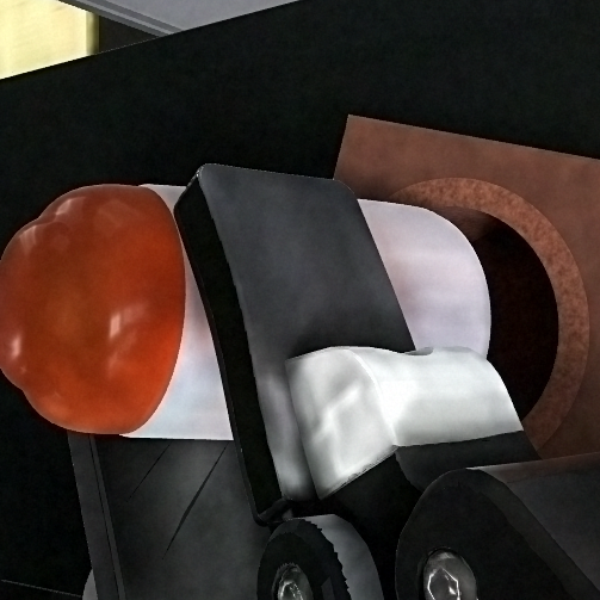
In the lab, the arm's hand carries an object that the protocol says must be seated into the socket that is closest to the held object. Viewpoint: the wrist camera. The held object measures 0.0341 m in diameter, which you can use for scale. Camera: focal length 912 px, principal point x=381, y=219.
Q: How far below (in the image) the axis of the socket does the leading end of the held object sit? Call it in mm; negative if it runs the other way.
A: -0.4
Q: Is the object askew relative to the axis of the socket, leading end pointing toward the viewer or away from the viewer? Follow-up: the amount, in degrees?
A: 18 deg toward
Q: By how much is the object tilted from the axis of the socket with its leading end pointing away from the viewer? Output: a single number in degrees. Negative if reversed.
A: -18
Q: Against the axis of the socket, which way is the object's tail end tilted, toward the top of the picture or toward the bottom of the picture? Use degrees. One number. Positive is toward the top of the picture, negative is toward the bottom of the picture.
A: 0
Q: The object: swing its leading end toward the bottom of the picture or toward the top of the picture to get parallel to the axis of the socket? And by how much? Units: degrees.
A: 0 deg
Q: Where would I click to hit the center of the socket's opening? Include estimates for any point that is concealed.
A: x=443, y=325
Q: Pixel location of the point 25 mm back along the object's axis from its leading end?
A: x=279, y=315
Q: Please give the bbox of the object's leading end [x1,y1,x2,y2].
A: [352, 216, 498, 431]
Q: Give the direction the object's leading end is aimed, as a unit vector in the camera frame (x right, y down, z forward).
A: [0.76, 0.11, 0.64]
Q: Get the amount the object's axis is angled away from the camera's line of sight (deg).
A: 47
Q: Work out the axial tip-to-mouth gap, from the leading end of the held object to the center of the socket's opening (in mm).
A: 8.3
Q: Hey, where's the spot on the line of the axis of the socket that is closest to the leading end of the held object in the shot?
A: x=417, y=325
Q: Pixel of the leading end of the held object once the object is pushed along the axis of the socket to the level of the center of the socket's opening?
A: x=444, y=323
